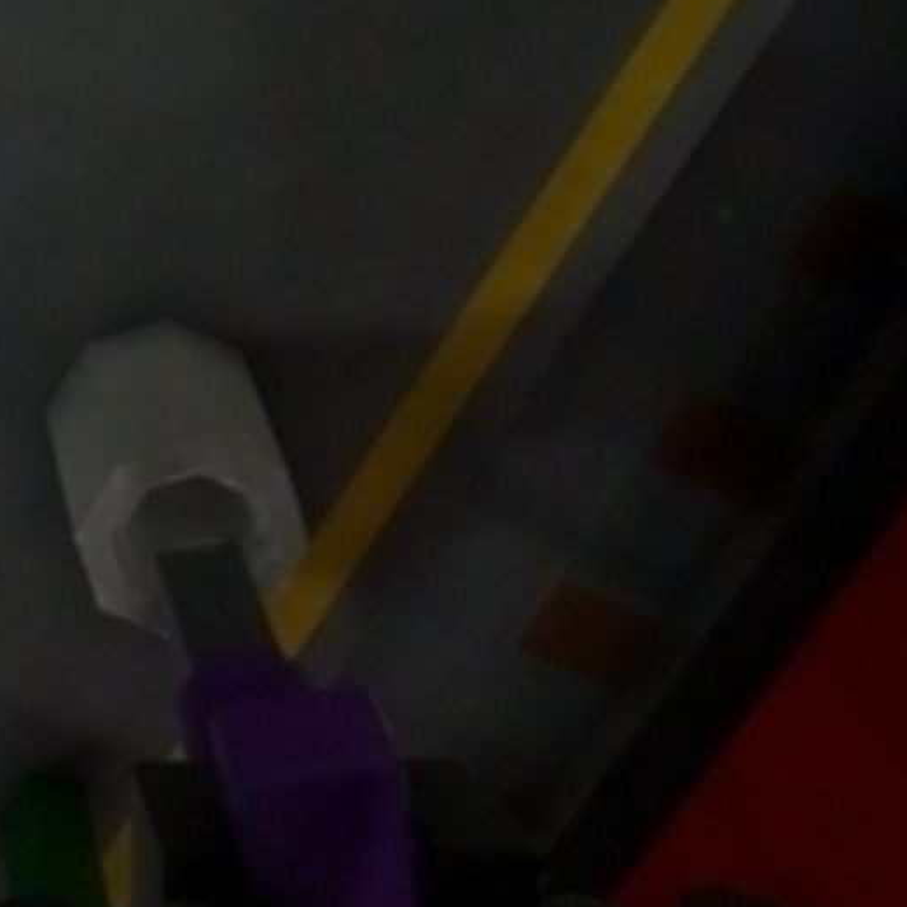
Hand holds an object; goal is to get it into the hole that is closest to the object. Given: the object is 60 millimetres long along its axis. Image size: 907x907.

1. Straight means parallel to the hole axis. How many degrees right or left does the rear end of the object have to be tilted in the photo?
2° left.
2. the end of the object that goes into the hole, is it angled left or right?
left
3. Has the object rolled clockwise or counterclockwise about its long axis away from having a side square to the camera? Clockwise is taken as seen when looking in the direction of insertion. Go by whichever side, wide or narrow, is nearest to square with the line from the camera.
clockwise
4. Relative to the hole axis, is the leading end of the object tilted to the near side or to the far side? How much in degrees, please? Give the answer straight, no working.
far side, 6 deg
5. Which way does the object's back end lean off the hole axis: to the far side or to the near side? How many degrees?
near side, 6 deg
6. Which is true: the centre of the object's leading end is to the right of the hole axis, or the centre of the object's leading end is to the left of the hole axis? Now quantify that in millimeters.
left, 0.6 mm
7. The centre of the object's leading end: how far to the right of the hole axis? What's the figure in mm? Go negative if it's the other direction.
-0.6
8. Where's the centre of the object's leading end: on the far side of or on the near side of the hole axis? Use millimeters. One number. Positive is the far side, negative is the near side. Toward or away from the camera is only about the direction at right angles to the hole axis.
-4.7
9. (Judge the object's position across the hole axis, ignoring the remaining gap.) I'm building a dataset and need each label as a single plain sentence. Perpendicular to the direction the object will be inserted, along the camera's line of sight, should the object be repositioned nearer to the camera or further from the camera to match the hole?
It should be repositioned further from the camera.
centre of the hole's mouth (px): (193, 541)
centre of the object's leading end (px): (195, 569)
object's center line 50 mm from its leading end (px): (315, 901)
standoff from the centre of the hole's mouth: 10.8 mm
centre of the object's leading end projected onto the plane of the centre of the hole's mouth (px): (175, 505)
